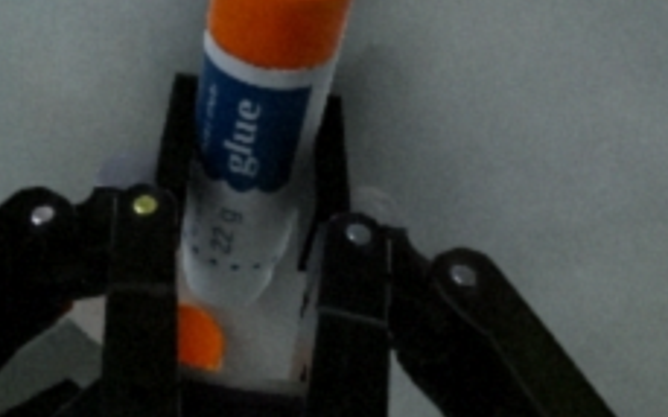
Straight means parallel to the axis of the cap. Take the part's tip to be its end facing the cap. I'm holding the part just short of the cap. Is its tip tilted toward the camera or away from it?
Away from the camera.
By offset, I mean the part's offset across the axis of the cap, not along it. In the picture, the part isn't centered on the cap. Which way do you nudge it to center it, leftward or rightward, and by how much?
Leftward, 10.4 mm
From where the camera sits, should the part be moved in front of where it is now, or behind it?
in front
